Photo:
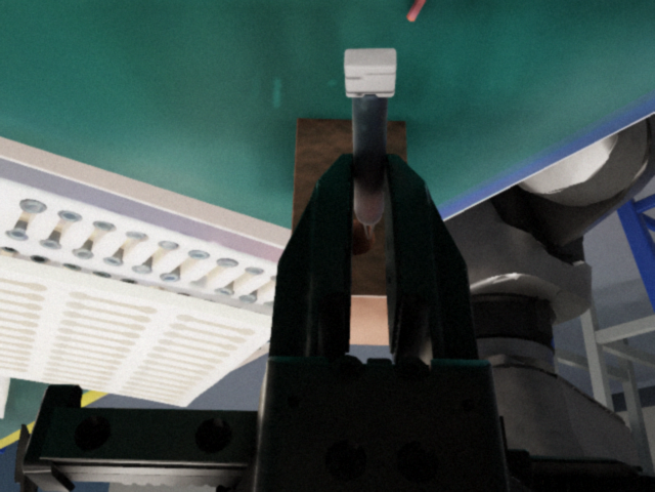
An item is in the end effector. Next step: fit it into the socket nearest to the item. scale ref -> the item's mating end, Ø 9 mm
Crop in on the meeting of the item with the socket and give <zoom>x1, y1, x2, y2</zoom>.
<zoom>280, 170, 420, 310</zoom>
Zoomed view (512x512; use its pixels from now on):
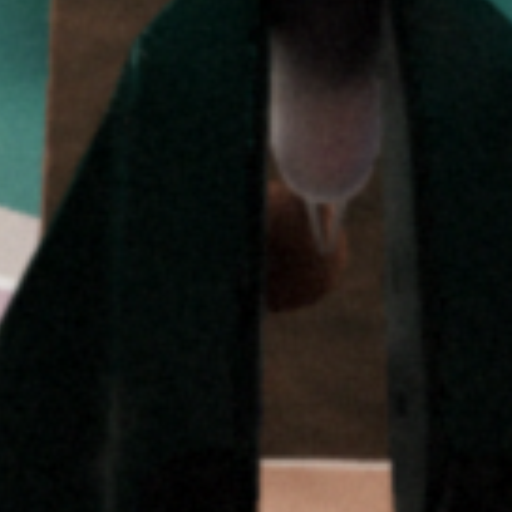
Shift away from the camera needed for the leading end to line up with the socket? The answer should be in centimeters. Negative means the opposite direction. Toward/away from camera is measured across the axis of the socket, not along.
0.26
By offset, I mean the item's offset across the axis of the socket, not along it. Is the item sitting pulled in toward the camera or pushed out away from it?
Pulled in toward the camera, 2.6 mm.
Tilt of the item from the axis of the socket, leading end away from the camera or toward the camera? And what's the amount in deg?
Away, 9°
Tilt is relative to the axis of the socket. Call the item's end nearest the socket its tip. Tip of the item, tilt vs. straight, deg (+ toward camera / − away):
-9°
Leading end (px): (325, 249)
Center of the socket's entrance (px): (273, 246)
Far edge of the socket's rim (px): (283, 182)
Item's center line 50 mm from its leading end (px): (327, 25)
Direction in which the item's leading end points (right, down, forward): [0.06, 0.32, 0.95]
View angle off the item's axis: 19°
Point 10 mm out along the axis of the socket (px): (280, 196)
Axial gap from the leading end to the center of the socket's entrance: 0.58 cm
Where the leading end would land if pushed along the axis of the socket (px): (320, 277)
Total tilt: 9°
